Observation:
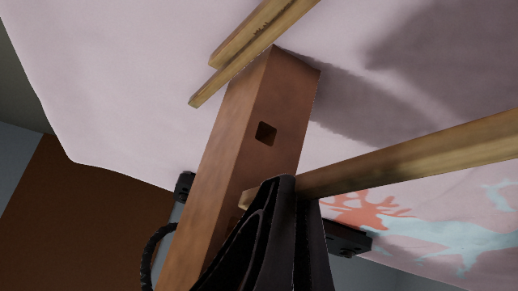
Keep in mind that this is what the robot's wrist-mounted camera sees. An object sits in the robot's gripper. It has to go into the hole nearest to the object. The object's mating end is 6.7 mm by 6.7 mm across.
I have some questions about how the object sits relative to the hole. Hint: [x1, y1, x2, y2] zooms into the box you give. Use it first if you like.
[170, 140, 320, 290]
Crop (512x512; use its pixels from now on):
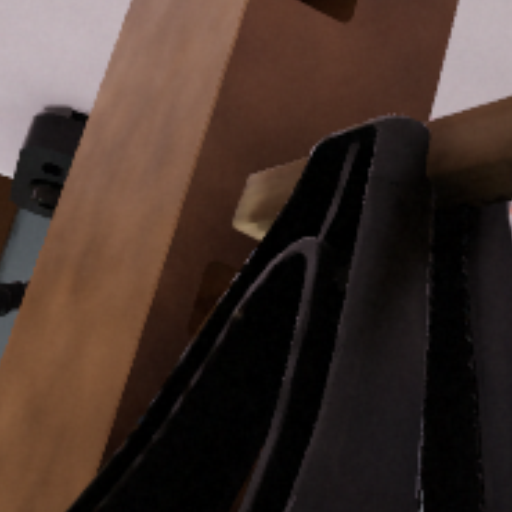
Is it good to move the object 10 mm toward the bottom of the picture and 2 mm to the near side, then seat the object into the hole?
Not yet. Roll the object 3° counterclockwise, as seen from its back end. Then make that move, and push it straight in.
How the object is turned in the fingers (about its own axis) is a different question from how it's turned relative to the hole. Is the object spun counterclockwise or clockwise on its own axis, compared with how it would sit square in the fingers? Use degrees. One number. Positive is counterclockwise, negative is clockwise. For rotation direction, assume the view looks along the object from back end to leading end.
-2
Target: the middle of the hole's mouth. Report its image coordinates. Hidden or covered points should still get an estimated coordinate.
(231, 310)
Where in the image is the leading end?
(261, 212)
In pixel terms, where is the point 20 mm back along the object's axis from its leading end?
(359, 187)
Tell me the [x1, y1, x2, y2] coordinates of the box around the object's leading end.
[227, 172, 295, 252]
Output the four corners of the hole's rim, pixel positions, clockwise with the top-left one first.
(208, 256), (277, 285), (255, 363), (184, 335)
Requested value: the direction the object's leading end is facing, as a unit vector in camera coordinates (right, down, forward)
[-0.50, 0.24, 0.83]
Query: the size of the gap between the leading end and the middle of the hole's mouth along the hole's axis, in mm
8 mm
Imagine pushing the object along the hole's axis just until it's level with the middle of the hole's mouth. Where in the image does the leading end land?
(227, 222)
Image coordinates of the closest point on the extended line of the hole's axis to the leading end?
(267, 303)
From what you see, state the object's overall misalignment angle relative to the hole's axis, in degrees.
1°
